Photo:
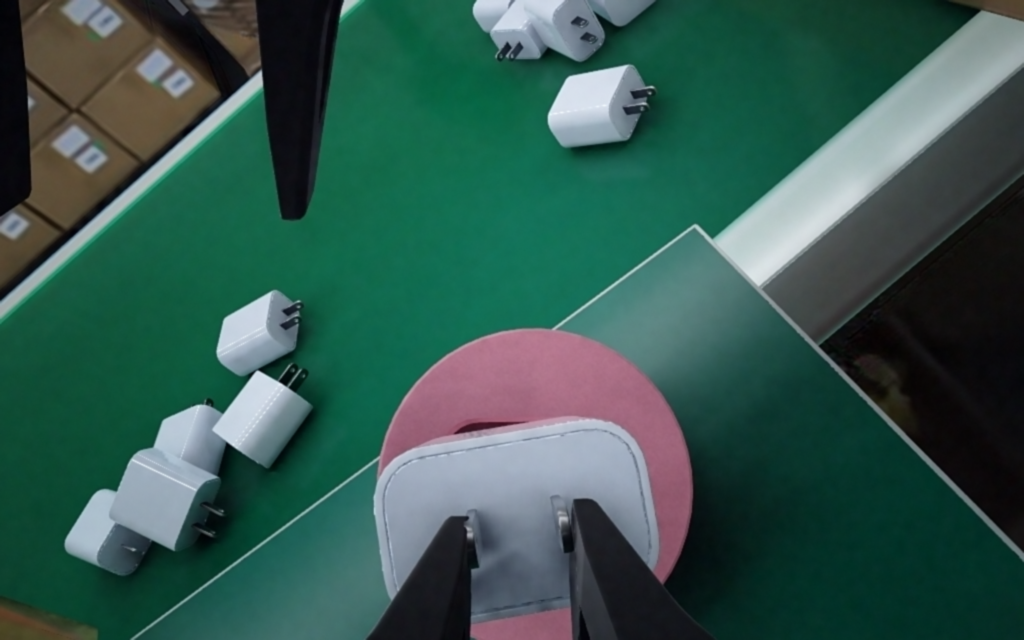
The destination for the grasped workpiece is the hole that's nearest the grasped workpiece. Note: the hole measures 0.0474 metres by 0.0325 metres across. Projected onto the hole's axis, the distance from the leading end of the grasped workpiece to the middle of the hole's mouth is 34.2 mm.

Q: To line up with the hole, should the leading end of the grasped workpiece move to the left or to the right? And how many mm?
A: Right, 5 mm

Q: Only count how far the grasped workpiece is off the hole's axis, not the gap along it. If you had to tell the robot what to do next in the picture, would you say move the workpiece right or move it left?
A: I'd say move it right.

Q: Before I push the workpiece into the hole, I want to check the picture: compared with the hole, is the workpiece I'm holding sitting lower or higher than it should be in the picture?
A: lower

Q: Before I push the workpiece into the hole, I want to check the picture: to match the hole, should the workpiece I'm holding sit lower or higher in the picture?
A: higher

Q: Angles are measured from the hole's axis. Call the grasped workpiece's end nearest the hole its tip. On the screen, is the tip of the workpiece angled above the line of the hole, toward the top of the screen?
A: Yes

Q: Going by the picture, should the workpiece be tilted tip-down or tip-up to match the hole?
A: tip-down

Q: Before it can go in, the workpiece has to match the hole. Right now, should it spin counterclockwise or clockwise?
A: clockwise

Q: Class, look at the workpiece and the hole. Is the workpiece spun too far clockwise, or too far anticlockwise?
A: anticlockwise

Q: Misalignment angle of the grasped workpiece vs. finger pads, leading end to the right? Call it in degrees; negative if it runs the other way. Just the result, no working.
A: -0.1

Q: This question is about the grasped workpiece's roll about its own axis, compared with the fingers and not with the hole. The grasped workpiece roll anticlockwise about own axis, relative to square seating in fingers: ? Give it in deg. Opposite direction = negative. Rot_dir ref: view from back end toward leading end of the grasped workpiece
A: 9.2
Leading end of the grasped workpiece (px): (513, 492)
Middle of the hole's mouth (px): (535, 483)
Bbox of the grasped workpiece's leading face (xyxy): [407, 416, 620, 570]
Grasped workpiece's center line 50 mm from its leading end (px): (517, 530)
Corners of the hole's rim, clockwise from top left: (438, 418), (628, 415), (634, 551), (438, 554)
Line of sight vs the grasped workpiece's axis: 6.0°
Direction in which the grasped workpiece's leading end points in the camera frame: [-0.01, 0.11, 0.99]
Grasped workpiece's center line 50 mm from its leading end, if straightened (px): (516, 501)
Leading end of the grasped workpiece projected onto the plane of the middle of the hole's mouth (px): (513, 489)
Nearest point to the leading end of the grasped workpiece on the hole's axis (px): (540, 486)
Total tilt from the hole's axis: 4.7°
